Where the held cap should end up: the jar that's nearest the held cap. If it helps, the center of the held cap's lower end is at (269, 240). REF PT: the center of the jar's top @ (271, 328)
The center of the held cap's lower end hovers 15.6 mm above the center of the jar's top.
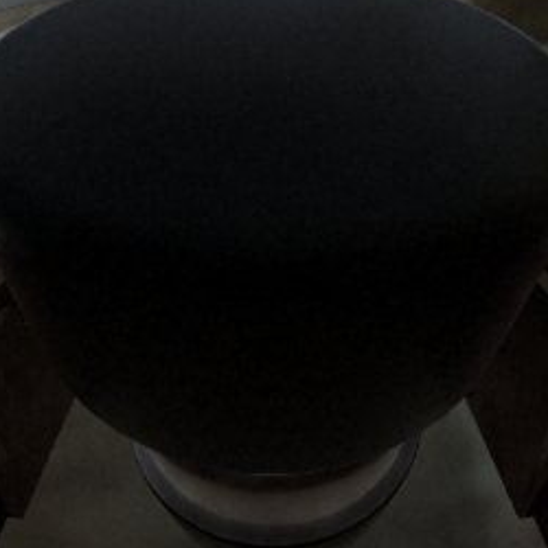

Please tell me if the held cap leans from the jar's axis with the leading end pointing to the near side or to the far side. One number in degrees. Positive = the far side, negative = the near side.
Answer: -1

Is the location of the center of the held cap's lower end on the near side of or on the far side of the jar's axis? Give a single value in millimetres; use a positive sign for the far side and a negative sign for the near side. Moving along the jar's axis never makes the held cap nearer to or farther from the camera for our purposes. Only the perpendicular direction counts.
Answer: 0.4

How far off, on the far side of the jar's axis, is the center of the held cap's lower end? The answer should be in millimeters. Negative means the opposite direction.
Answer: 0.4

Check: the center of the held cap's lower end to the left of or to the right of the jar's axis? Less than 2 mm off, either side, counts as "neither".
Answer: neither

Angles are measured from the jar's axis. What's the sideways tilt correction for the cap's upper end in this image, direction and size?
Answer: Left, 3°

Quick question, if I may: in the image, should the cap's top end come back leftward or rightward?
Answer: It should come back 3° leftward.

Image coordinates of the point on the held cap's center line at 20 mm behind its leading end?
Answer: (273, 60)

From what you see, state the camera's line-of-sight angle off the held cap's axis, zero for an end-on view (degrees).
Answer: 46°

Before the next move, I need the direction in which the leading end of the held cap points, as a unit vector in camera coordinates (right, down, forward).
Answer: [-0.02, 0.79, 0.61]

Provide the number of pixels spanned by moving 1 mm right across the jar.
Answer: 8.0

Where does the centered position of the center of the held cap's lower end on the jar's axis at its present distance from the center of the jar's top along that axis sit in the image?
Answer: (266, 242)

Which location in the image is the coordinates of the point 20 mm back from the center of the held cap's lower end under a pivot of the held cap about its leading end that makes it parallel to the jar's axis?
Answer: (260, 62)

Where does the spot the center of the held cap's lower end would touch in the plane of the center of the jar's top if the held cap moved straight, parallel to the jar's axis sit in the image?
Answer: (273, 326)
